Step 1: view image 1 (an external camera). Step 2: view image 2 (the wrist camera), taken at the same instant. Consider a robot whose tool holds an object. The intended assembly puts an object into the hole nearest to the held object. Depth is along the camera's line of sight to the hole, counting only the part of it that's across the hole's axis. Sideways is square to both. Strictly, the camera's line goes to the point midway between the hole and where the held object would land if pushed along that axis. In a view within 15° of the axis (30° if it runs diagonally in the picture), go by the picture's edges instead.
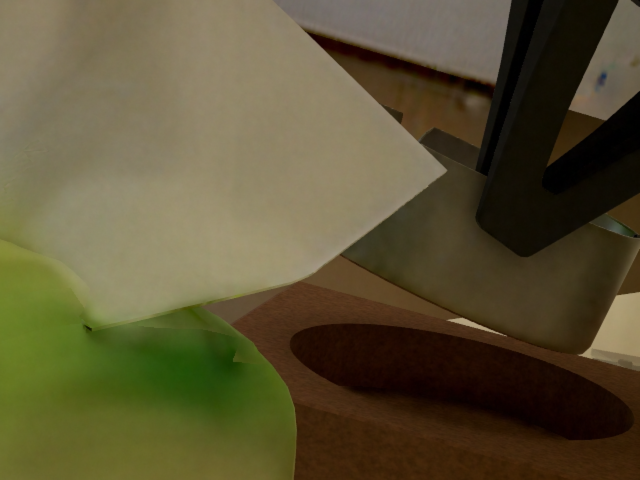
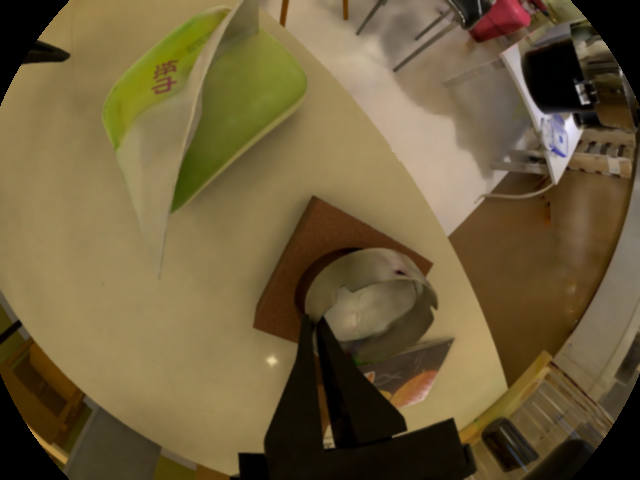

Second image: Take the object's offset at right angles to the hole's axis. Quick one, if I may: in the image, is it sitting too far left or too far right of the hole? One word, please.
right
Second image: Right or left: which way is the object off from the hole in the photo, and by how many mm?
Right, 11 mm
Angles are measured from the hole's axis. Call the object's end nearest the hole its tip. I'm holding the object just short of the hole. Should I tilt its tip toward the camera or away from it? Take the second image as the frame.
Away from the camera.
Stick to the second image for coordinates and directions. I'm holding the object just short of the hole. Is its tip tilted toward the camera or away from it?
Toward the camera.
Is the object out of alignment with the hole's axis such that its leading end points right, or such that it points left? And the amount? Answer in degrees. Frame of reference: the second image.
Right, 6.6°
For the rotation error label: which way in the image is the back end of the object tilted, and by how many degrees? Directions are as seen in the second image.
Left, 6.6°
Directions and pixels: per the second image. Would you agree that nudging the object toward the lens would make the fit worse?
Yes
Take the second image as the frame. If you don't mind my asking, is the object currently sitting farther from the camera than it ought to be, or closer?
closer
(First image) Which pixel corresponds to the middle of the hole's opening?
(461, 378)
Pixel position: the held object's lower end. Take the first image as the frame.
(427, 278)
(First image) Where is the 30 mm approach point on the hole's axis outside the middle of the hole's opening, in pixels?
(490, 255)
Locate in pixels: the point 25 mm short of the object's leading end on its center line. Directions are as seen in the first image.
(474, 182)
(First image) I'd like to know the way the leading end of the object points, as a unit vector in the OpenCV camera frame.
[-0.43, 0.89, 0.13]
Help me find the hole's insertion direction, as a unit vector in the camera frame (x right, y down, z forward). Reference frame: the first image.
[-0.21, 0.96, 0.20]
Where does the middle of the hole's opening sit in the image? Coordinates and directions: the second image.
(347, 298)
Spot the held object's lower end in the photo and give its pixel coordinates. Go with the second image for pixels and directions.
(364, 297)
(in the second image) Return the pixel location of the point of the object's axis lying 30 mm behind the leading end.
(378, 330)
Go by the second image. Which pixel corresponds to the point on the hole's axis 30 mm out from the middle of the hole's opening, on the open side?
(358, 319)
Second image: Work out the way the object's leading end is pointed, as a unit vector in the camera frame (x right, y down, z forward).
[-0.15, -0.49, 0.86]
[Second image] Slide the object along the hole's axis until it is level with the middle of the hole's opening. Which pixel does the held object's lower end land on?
(355, 284)
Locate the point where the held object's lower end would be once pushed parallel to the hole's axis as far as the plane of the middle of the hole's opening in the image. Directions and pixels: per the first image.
(408, 364)
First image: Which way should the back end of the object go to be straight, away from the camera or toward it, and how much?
Toward the camera, 5.0 degrees.
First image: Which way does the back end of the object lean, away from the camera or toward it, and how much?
Away from the camera, 5.0 degrees.
